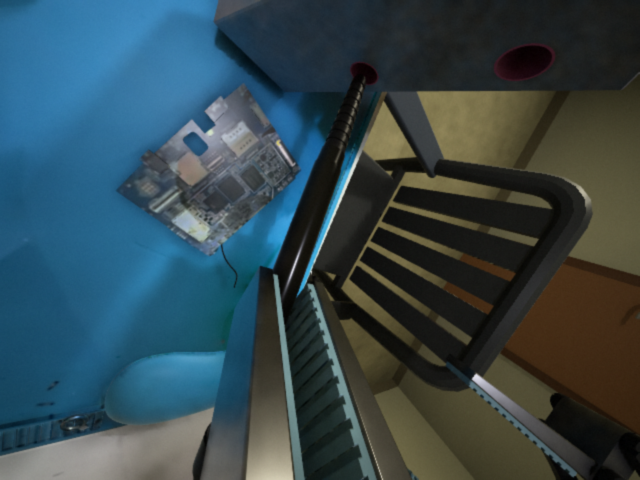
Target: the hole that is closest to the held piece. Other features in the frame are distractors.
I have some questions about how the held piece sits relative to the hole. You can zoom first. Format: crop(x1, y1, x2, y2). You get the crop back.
crop(300, 40, 410, 150)
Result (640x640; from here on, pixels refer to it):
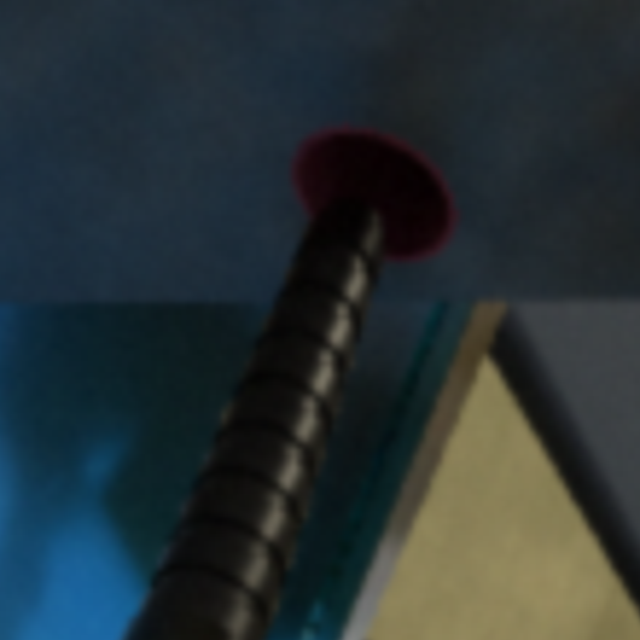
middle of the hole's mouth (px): (373, 198)
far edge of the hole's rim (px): (354, 246)
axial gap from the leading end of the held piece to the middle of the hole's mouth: 1.2 mm
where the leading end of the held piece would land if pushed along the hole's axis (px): (357, 211)
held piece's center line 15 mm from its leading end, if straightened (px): (273, 432)
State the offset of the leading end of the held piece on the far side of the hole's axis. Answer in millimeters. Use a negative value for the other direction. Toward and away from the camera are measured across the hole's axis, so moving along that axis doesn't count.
2.1
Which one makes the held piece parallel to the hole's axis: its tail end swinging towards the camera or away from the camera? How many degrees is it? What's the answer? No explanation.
15° away
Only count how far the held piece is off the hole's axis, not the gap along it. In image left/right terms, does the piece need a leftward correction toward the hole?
No
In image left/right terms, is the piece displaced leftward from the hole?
Yes
